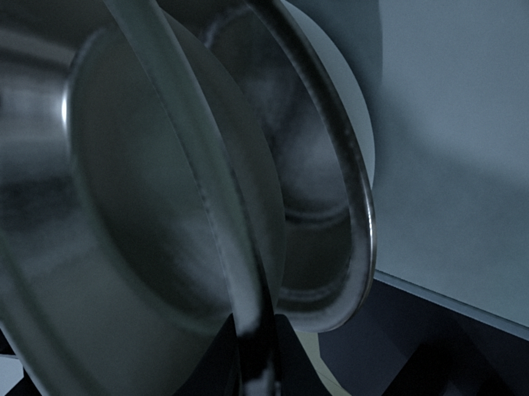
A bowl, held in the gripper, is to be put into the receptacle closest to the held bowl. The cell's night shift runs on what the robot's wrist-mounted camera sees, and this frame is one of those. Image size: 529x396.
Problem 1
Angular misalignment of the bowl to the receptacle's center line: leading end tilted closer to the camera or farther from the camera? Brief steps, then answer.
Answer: If it were straight, the bowl would be seen about 72° from end-on
It's seen about 57° from end-on
Its back end leans 72 - 57 = 15° closer to the camera, so its leading end points farther from the camera
Answer: farther
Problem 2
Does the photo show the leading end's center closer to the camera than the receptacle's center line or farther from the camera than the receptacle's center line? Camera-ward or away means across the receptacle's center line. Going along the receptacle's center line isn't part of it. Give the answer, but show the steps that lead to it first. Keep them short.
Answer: Leading end at (161, 190), receptacle at (197, 166)
Gap along the axis ≈ 35.3 mm
Pushed straight in, it lands at (214, 161)
Its miss has a component of 16.9 px closer to the camera
Scale that way ≈ 0.72 px/mm
Offset = 16.9 / 0.72 = 23.5 mm
Answer: closer
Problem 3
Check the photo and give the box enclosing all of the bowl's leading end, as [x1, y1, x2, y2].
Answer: [80, 29, 281, 322]
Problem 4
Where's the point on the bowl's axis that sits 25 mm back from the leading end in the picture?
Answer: (119, 205)
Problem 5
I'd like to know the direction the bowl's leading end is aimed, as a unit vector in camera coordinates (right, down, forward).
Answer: [0.61, -0.31, 0.73]
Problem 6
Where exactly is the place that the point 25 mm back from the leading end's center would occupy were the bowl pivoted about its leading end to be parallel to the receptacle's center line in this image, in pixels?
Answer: (118, 214)
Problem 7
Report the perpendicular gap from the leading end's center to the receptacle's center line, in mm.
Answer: 23.7
